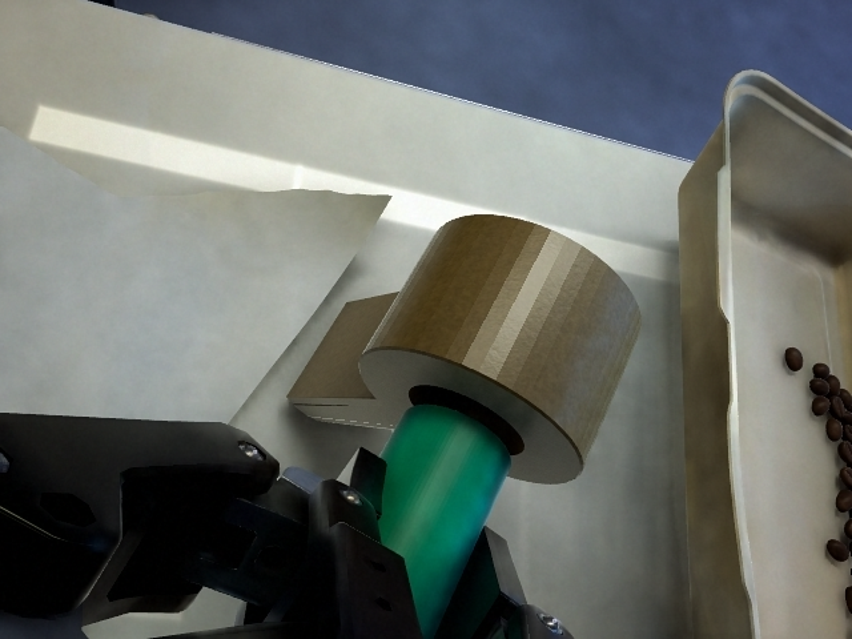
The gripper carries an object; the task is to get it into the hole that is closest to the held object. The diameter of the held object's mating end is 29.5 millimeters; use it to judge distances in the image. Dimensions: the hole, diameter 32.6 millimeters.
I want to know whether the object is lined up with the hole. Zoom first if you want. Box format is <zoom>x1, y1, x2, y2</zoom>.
<zoom>330, 290, 650, 610</zoom>
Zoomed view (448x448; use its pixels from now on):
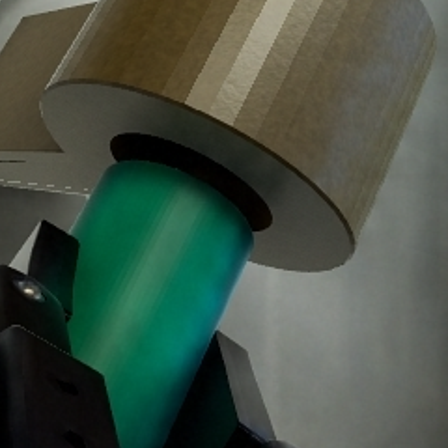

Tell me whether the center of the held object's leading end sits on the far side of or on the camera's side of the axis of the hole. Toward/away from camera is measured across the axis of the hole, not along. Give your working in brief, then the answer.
Leading end at (176, 211), hole at (189, 184)
Gap along the axis ≈ 6.9 mm
Pushed straight in, it lands at (193, 178)
Its miss has a component of 7.2 px towards the camera
Scale that way ≈ 1.86 px/mm
Offset = 7.2 / 1.86 = 3.9 mm
=> camera's side

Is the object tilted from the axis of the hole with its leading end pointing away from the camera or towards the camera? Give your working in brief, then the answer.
If it were straight, the object would be seen about 72° from end-on
It's seen about 63° from end-on
Its back end leans 72 - 63 = 9° towards the camera, so its leading end points away from the camera
=> away

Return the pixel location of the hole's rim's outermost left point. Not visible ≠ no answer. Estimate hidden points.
(109, 142)

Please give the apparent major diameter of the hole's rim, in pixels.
180 px

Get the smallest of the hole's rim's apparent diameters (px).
60 px

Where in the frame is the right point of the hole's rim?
(270, 226)

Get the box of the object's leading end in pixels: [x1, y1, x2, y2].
[101, 158, 254, 260]

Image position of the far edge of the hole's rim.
(176, 208)

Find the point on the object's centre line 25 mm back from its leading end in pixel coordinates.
(114, 335)

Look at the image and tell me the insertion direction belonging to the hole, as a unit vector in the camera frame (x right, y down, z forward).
[0.45, -0.79, 0.42]

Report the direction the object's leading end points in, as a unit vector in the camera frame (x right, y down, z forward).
[0.42, -0.72, 0.55]

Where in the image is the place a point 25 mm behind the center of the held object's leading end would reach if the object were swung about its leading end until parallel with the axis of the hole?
(110, 340)
